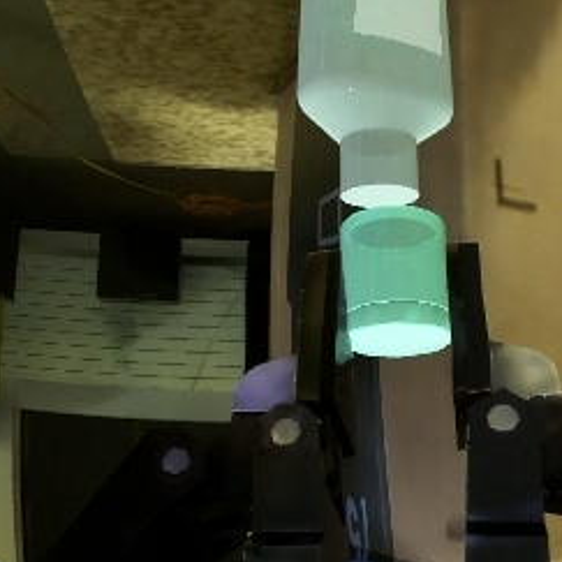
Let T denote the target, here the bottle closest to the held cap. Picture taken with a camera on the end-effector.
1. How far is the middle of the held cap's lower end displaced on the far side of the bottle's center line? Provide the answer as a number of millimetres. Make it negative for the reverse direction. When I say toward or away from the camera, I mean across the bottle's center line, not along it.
-3.5
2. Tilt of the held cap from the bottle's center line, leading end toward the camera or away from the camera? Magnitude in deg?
away, 12°
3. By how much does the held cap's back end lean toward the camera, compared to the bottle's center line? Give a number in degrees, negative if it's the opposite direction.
12
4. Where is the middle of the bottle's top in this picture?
[380, 196]
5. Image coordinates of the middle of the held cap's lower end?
[392, 228]
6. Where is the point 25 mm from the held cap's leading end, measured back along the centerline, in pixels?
[397, 339]
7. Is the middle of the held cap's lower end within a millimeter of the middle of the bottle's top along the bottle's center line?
no
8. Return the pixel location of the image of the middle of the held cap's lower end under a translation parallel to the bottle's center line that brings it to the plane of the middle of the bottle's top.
[391, 191]
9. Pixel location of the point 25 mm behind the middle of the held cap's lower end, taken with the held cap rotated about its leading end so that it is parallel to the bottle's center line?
[397, 344]
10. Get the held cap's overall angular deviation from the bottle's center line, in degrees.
12°
